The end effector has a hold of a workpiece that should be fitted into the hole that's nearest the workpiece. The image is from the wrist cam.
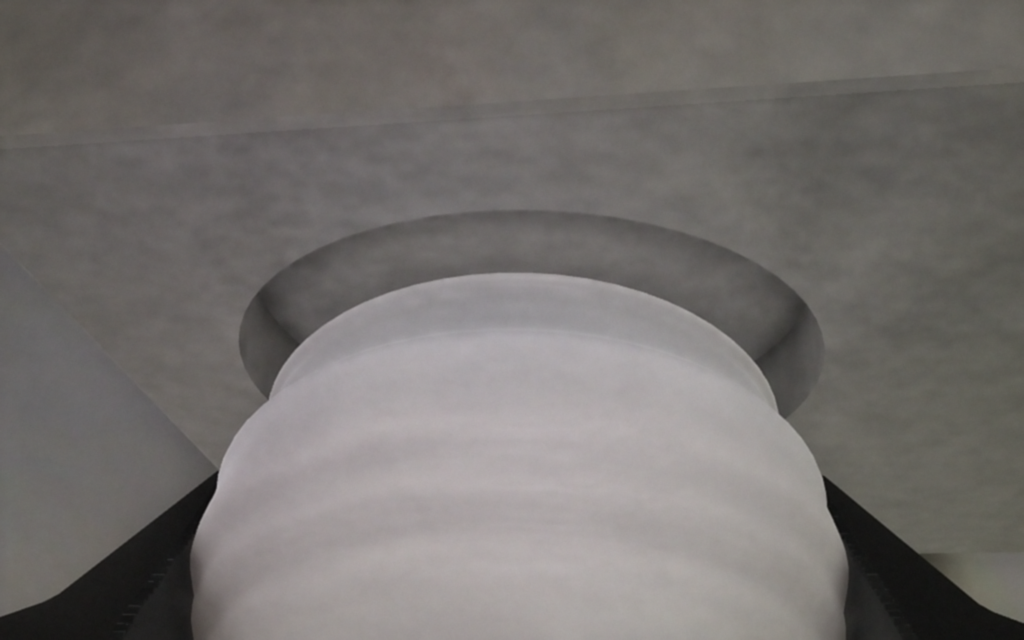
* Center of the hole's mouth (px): x=529, y=377
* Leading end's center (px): x=522, y=441
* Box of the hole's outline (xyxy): [241, 211, 824, 481]
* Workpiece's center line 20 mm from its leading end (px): x=518, y=614
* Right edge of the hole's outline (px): x=815, y=384
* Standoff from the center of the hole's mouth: 8 mm
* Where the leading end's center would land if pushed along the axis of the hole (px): x=523, y=376
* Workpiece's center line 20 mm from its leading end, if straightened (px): x=516, y=629
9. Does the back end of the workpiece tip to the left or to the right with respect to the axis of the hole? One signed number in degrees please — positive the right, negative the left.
0
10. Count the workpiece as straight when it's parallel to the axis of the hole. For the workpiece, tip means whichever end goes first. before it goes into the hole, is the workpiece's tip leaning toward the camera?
no
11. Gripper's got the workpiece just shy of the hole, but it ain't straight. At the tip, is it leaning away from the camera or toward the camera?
Away
